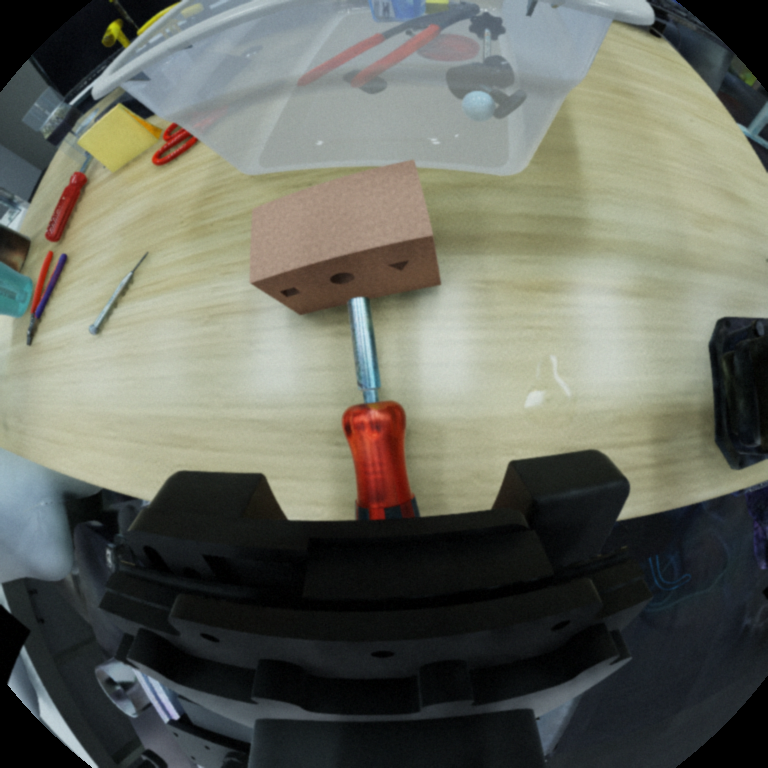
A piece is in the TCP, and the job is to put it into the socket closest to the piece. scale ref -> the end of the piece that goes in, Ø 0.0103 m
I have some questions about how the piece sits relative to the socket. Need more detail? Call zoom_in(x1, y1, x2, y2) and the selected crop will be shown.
zoom_in(290, 240, 430, 380)
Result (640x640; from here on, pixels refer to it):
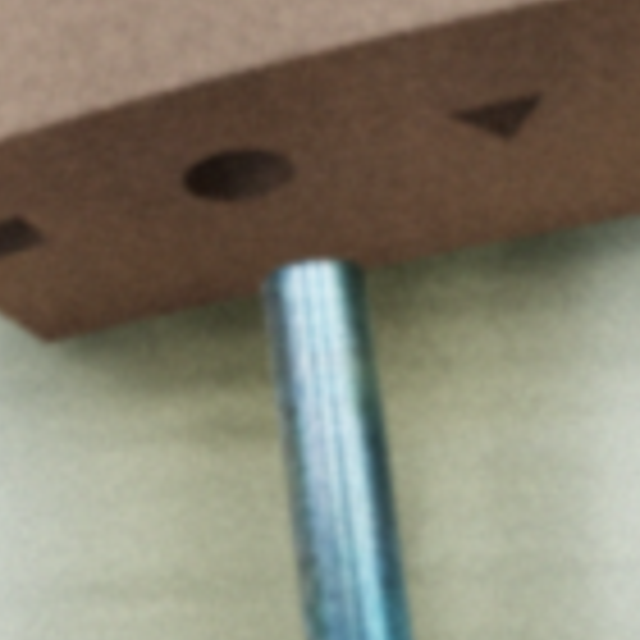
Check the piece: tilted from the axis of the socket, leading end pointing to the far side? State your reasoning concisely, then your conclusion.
Leading end at [313, 273]
30 mm back along its center line: [351, 574]
If it were straight, that would be at [349, 569]
The difference has a component of 6.6 px to the far side
At about 2.08 px/mm, that's 6.6 / 2.08 = 3.2 mm
Its tail end leans asin(3.2 / 30) = 6° that way, so its leading end points to the near side
Answer: No
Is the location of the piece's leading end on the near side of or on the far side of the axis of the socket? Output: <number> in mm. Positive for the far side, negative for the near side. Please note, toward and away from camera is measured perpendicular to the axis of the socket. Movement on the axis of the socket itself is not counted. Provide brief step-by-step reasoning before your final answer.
Leading end at [313, 273], socket at [239, 176]
Gap along the axis ≈ 11.8 mm
Pushed straight in, it lands at [301, 167]
Its miss has a component of 1.8 px to the near side
Scale that way ≈ 4.36 px/mm
Offset = 1.8 / 4.36 = 0.4 mm
Answer: -0.4
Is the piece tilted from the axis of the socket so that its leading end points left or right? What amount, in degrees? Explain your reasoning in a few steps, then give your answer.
Leading end at [313, 273]
30 mm back along its center line: [351, 574]
If it were straight, that would be at [349, 569]
The difference has a component of 2.5 px right
At about 10.58 px/mm, that's 2.5 / 10.58 = 0.2 mm
Its tail end leans asin(0.2 / 30) = 0° that way
Answer: 0 deg
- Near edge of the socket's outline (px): [235, 150]
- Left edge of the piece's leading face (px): [261, 279]
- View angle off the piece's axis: 73 deg
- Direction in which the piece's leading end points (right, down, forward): [-0.13, -0.99, 0.03]
